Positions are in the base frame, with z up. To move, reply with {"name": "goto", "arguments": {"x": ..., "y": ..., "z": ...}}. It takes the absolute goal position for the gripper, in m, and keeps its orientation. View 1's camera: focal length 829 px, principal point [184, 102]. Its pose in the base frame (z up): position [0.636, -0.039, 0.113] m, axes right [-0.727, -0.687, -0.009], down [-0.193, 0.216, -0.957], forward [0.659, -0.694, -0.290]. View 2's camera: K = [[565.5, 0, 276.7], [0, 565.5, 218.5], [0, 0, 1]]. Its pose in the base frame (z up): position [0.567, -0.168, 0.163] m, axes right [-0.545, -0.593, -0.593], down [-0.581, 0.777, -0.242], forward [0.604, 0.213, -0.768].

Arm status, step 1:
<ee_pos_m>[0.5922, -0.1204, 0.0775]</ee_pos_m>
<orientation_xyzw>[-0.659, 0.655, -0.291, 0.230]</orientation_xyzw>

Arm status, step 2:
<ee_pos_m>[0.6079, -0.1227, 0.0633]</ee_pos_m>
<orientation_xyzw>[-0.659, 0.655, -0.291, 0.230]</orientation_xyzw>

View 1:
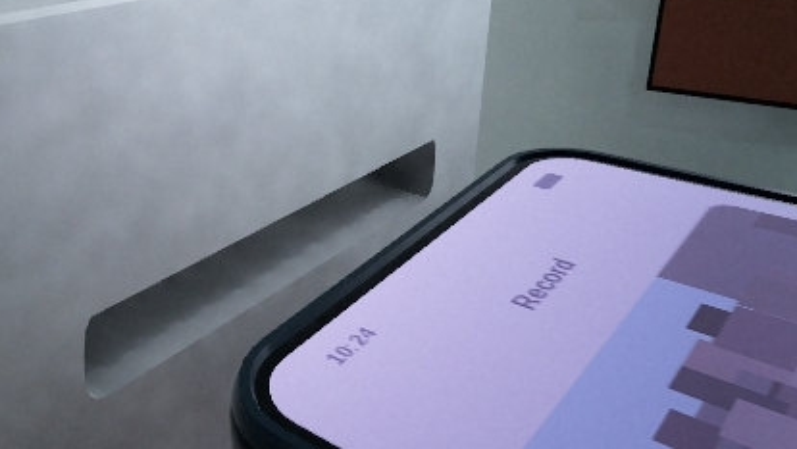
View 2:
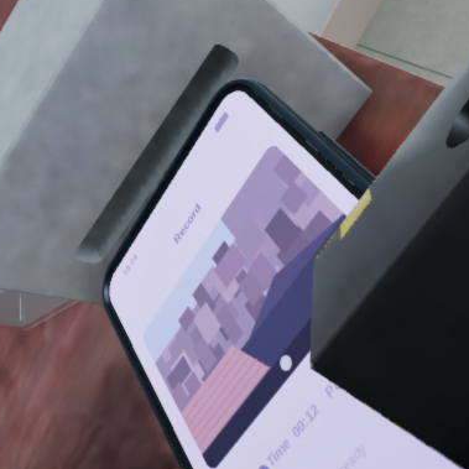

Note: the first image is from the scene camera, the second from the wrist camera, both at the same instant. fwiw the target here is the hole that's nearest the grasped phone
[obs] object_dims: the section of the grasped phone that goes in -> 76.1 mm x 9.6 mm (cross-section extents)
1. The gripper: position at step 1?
[0.5922, -0.1204, 0.0775]
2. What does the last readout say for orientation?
[-0.659, 0.655, -0.291, 0.230]
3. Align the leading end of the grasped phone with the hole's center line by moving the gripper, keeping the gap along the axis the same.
{"name": "goto", "arguments": {"x": 0.6079, "y": -0.1225, "z": 0.0612}}
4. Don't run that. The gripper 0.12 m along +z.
{"name": "goto", "arguments": {"x": 0.6079, "y": -0.1227, "z": 0.1833}}
